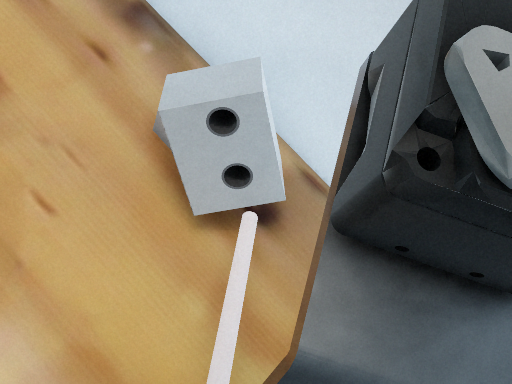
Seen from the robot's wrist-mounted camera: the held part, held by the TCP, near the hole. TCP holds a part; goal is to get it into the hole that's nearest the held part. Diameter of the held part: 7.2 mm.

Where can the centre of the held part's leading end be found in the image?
(250, 216)

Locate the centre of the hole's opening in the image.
(237, 176)

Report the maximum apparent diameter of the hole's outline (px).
27

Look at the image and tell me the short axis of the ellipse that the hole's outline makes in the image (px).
22

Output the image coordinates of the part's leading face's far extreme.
(250, 223)

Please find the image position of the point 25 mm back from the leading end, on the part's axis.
(243, 253)

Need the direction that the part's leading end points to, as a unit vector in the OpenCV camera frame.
[0.11, -0.58, 0.81]

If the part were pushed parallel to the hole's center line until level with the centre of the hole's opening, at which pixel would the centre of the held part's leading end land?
(249, 182)

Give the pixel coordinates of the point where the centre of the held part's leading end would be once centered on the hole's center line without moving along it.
(237, 210)

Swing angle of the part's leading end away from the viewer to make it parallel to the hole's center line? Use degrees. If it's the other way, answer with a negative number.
-1

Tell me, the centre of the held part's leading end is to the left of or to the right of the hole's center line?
Right

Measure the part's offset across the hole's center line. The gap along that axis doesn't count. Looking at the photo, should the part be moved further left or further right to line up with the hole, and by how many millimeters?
Further left, 6 mm

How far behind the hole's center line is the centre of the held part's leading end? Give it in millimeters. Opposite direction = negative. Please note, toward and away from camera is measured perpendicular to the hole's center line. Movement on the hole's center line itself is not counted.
4

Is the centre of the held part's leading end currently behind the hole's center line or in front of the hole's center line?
Behind

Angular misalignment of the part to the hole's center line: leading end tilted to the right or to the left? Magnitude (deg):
8 degrees right
